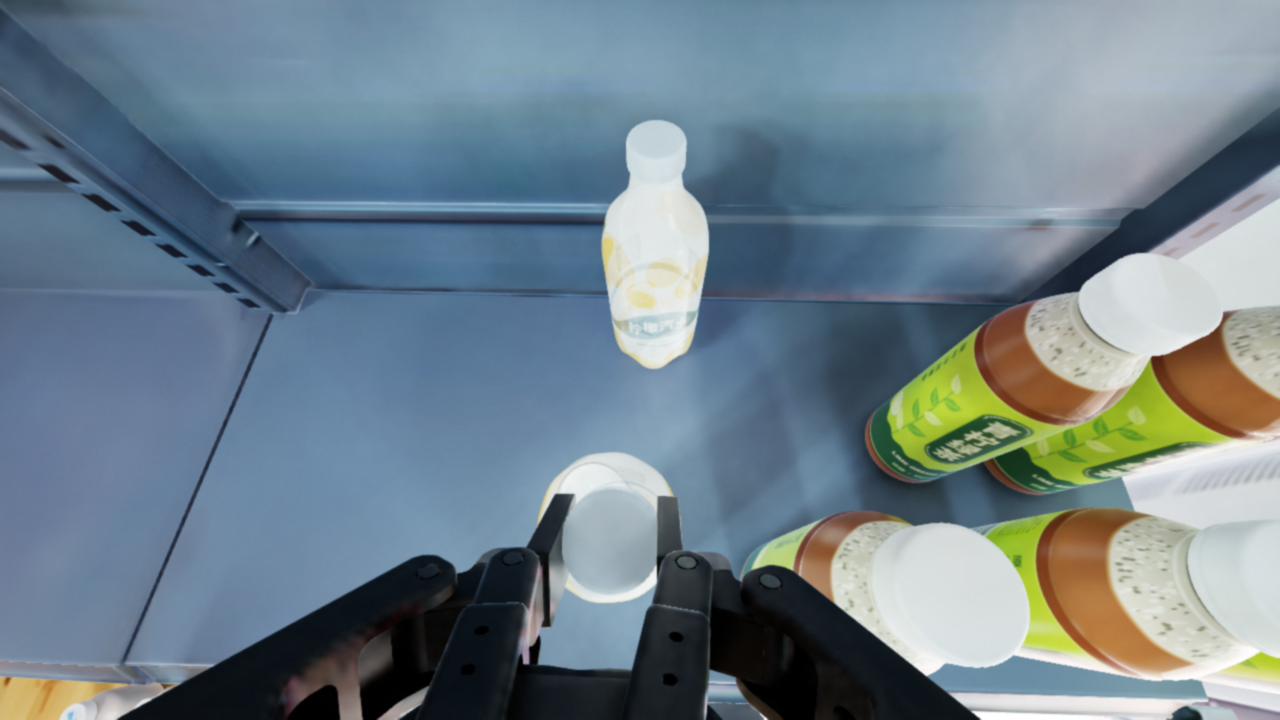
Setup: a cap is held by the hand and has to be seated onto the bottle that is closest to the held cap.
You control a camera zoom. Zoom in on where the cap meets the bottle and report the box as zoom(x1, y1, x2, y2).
zoom(490, 400, 740, 650)
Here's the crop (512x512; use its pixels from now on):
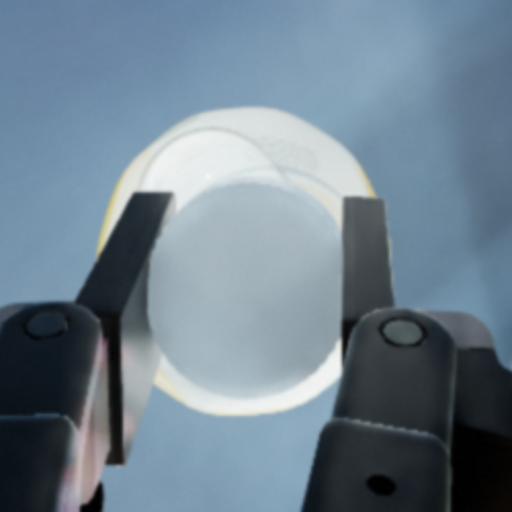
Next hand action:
Tilt the cap's tail end 13° up in the image, pivoting on its leading end. Move the cap 0.85 cm left and 1.23 cm up in the image. Then guide it straight on.
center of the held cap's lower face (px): (254, 274)
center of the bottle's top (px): (208, 200)
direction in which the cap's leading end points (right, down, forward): [0.02, 0.21, 0.98]
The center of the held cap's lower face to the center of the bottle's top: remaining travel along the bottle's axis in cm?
Hard to tell when looking along the axis: about 0.00 to 1.30 cm. A look from the side would settle it.
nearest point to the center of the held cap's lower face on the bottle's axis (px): (203, 194)
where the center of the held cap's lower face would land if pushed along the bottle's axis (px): (257, 278)
